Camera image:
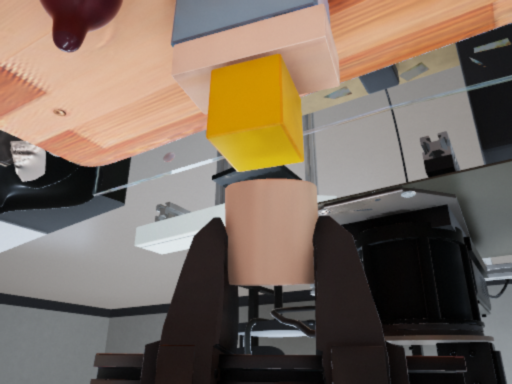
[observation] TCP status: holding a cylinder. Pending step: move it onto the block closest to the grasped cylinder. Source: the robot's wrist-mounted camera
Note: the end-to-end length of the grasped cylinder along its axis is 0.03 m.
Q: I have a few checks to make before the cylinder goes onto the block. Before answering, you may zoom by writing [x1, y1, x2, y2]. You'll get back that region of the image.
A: [200, 10, 500, 310]
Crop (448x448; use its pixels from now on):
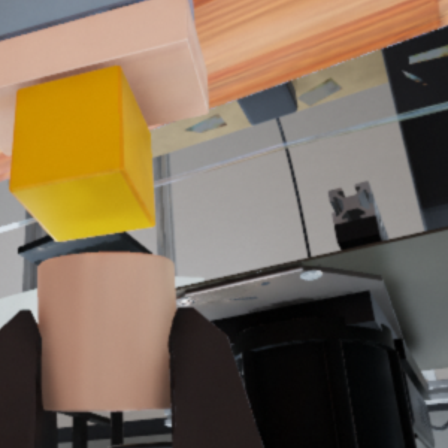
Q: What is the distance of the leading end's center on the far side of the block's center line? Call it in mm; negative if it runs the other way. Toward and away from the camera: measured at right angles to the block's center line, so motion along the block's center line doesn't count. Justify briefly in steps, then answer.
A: Leading end at (105, 264), block at (85, 210)
Gap along the axis ≈ 19.6 mm
Pushed straight on, it lands at (104, 186)
Its miss has a component of 24.3 px toward the camera
Scale that way ≈ 2.13 px/mm
Offset = 24.3 / 2.13 = 11.4 mm
So: -11.4
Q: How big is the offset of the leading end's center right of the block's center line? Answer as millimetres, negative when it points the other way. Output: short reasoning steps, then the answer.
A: Leading end at (105, 264), block at (85, 210)
Gap along the axis ≈ 19.6 mm
Pushed straight on, it lands at (104, 186)
Its miss has a component of 18.8 px right
Scale that way ≈ 4.23 px/mm
Offset = 18.8 / 4.23 = 4.4 mm
So: 4.4
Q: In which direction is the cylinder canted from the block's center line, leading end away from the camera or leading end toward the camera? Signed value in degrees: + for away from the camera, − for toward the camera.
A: -13
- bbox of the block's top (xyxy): [6, 168, 156, 243]
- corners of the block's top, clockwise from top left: (6, 191), (124, 168), (156, 227), (55, 243)
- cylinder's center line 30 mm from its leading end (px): (109, 407)
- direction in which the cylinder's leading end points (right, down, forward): [-0.02, -0.99, 0.17]
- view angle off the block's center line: 61 degrees
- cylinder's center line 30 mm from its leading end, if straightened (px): (107, 404)
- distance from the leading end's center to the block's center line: 12.2 mm
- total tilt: 14 degrees
